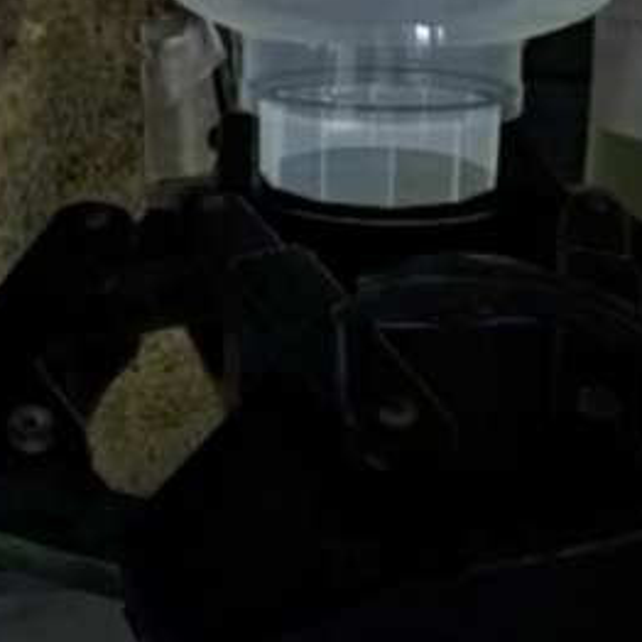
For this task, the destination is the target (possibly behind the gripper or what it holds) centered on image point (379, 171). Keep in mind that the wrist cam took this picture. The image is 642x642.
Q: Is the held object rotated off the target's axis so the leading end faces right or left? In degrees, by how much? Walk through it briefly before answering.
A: Leading end at [382, 191]
10 mm back along its center line: [380, 238]
If it were straight, that would be at [381, 237]
The difference has a component of 0.0 px left
At about 4.75 px/mm, that's 0.0 / 4.75 = 0.0 mm
Its back end leans asin(0.0 / 10) = 0° that way
Answer: 0°

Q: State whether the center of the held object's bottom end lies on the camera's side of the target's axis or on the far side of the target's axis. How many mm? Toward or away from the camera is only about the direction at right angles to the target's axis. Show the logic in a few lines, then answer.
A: Leading end at [382, 191], target at [379, 171]
Gap along the axis ≈ 4.4 mm
Pushed straight on, it lands at [383, 171]
Its miss has a component of 0.5 px away from the camera
Scale that way ≈ 1.25 px/mm
Offset = 0.5 / 1.25 = 0.4 mm
Answer: Far side, 0.4 mm

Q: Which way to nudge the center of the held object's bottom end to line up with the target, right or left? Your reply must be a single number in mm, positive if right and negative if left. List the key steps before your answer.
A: Leading end at [382, 191], target at [379, 171]
Gap along the axis ≈ 4.4 mm
Pushed straight on, it lands at [383, 171]
Its miss has a component of 3.6 px right
Scale that way ≈ 4.87 px/mm
Offset = 3.6 / 4.87 = 0.7 mm
Answer: -0.7

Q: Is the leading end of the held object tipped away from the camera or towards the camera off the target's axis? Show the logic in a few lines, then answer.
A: Leading end at [382, 191]
10 mm back along its center line: [380, 238]
If it were straight, that would be at [381, 237]
The difference has a component of 1.3 px towards the camera
At about 1.62 px/mm, that's 1.3 / 1.62 = 0.8 mm
Its back end leans asin(0.8 / 10) = 5° that way, so its leading end points away from the camera
Answer: Away
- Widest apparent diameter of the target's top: 236 px
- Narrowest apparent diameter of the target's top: 62 px
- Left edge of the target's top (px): [261, 167]
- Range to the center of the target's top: 15.4 cm
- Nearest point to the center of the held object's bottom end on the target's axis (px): [379, 192]
